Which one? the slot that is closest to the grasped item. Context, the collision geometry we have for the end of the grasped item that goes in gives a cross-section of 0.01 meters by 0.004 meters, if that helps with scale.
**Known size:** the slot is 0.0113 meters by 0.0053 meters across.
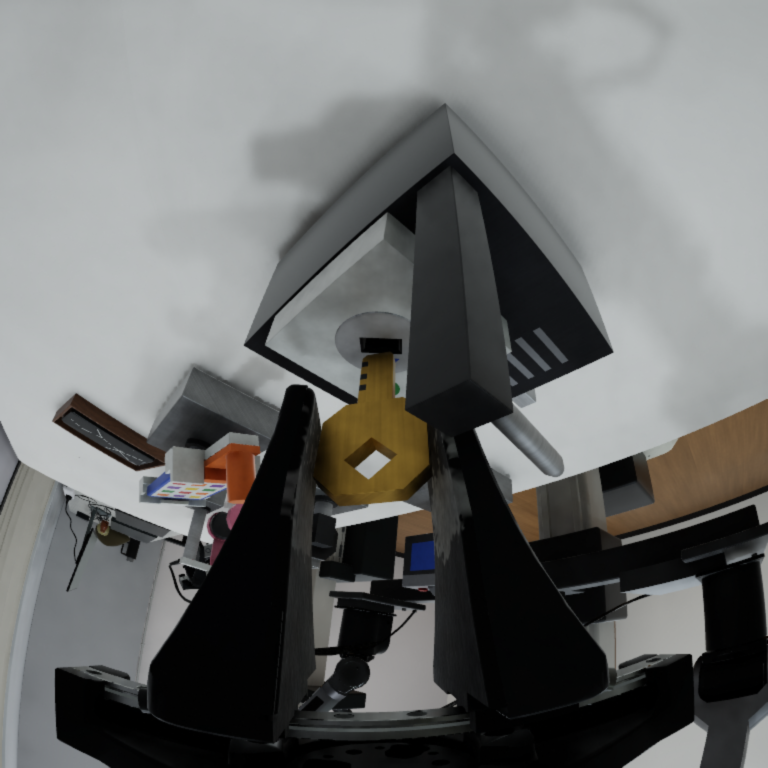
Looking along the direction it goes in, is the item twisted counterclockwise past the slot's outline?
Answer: Yes.
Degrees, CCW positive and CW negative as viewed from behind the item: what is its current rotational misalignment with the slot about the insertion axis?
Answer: 11°
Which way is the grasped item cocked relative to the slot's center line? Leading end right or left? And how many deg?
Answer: 2 degrees left
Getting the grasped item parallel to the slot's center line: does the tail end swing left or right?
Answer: left
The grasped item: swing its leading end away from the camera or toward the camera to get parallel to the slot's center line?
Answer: toward
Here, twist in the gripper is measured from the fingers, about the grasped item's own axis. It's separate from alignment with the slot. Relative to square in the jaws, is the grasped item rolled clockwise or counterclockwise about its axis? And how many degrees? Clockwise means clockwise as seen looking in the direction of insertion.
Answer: 15 degrees counterclockwise
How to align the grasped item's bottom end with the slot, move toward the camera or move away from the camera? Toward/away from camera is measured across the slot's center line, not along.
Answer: toward
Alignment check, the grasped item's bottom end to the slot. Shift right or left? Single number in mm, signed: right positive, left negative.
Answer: 0.2
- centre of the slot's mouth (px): (381, 345)
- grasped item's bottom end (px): (379, 355)
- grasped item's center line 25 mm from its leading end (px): (375, 409)
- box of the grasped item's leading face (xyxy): [364, 349, 393, 361]
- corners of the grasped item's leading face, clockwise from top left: (364, 354), (392, 349), (393, 357), (366, 361)
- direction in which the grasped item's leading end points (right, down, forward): [0.03, -0.64, 0.76]
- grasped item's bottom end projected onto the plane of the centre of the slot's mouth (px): (379, 351)
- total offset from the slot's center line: 2.8 mm
